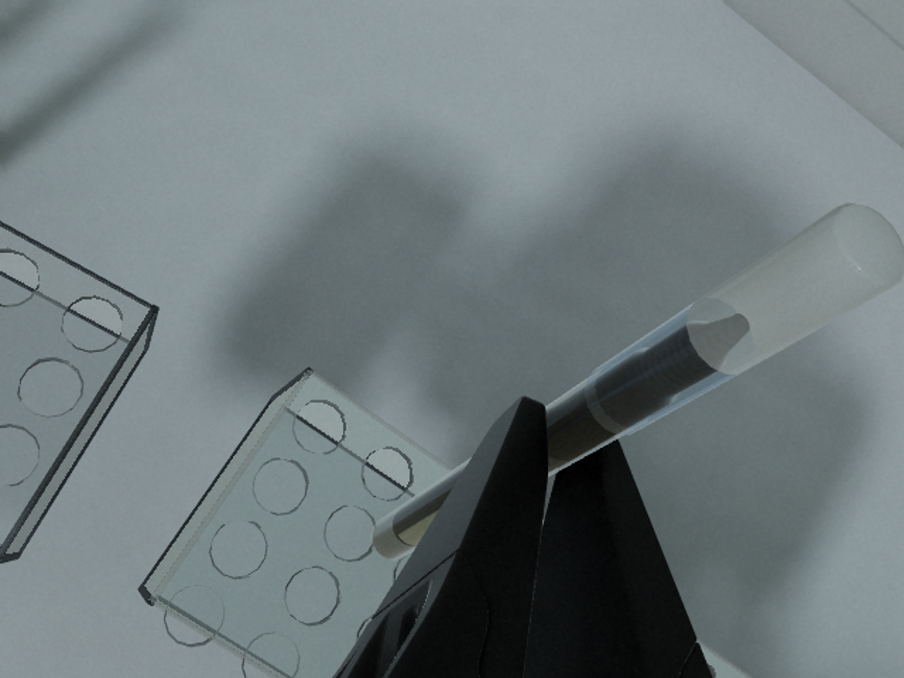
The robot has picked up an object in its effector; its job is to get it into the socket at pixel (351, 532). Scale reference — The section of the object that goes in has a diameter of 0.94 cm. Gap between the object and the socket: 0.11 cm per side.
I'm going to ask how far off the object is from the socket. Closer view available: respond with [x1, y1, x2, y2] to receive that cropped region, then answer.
[290, 420, 480, 610]
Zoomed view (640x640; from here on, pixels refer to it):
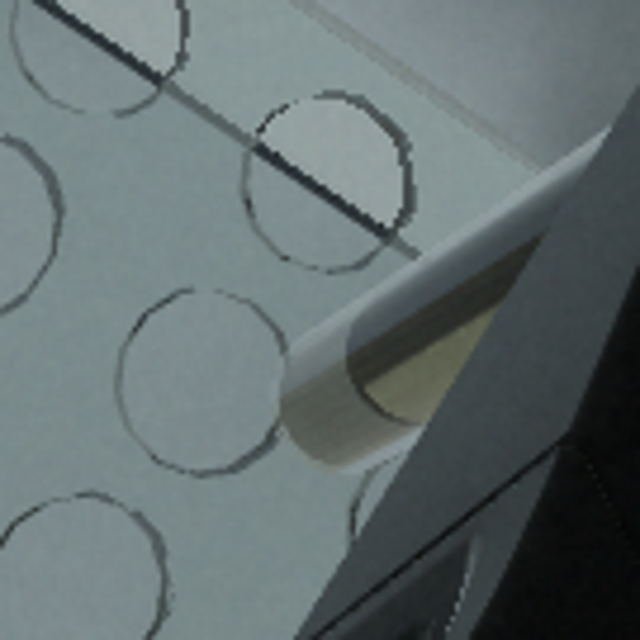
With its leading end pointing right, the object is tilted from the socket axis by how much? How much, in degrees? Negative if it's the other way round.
-5
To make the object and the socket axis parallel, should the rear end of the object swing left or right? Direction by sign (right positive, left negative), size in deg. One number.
-5
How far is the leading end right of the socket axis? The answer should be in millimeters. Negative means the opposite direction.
7
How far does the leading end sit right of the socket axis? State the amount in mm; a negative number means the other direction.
7
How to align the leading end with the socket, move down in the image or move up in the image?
Up
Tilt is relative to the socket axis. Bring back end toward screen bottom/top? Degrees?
Toward screen bottom, 13°
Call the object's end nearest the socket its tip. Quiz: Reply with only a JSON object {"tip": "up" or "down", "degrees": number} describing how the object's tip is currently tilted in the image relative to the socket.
{"tip": "down", "degrees": 13}
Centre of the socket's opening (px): (208, 380)
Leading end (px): (338, 401)
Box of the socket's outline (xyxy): [120, 291, 294, 471]
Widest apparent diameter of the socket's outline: 182 px
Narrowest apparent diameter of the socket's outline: 171 px
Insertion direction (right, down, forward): [-0.34, 0.21, 0.92]
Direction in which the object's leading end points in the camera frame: [-0.42, 0.41, 0.81]
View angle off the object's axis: 25°
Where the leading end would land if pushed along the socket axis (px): (315, 402)
